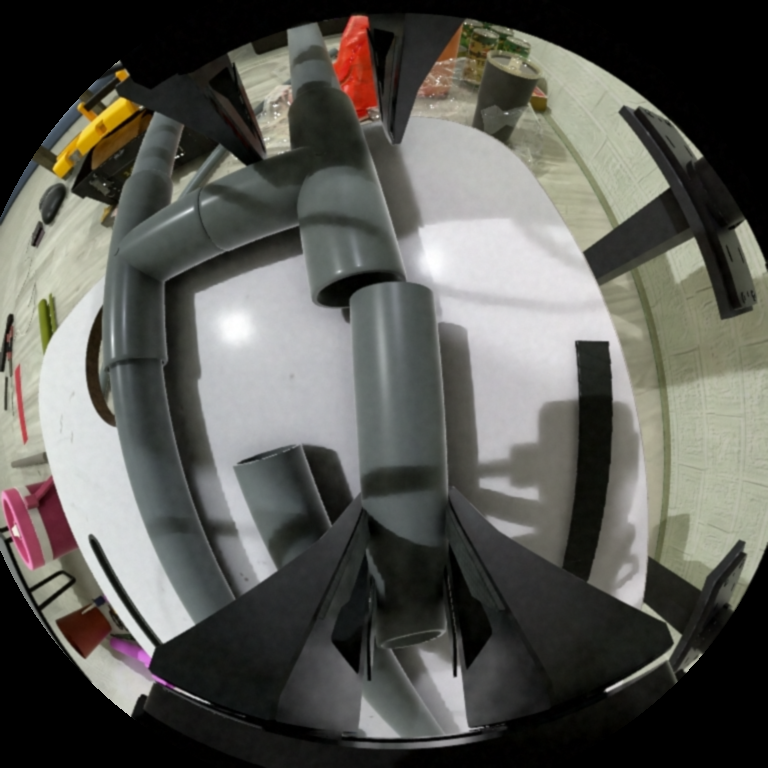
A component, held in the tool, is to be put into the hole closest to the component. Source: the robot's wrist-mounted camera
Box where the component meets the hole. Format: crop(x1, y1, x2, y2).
crop(170, 160, 640, 630)
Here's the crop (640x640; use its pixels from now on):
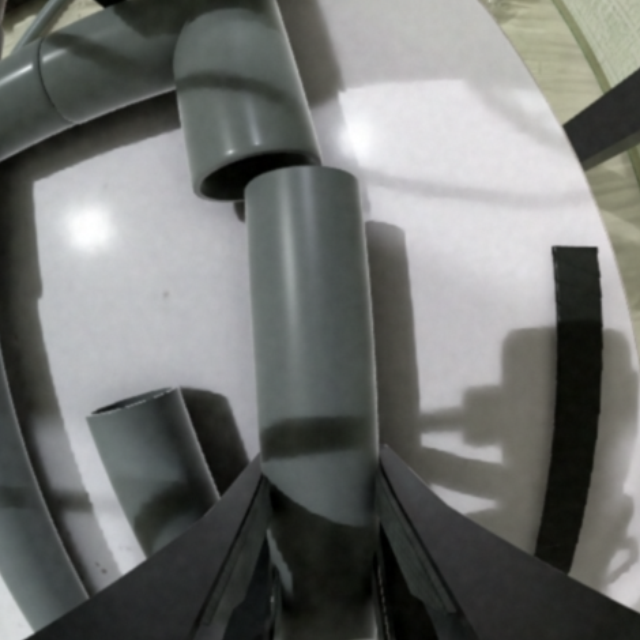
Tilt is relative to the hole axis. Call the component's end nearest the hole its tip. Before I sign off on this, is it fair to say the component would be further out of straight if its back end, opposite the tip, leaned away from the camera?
No
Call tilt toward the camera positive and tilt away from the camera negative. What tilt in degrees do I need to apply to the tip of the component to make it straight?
+3°
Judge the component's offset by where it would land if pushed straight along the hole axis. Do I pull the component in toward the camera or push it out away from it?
Push it out away from the camera, 2.6 mm.
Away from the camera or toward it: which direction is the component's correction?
Away from the camera.
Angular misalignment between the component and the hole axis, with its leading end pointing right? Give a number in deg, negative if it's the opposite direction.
9
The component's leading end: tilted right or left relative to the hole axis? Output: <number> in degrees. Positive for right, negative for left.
9
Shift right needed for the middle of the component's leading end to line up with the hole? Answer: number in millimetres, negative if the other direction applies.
-9.6
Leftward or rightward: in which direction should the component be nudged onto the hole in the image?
Leftward
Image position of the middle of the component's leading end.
(302, 188)
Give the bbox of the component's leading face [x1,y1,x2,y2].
[244, 164, 359, 206]
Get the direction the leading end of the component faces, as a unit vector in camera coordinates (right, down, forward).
[-0.06, -1.00, 0.07]
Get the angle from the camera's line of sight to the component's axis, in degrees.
69°
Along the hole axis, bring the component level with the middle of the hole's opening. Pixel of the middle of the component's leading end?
(296, 165)
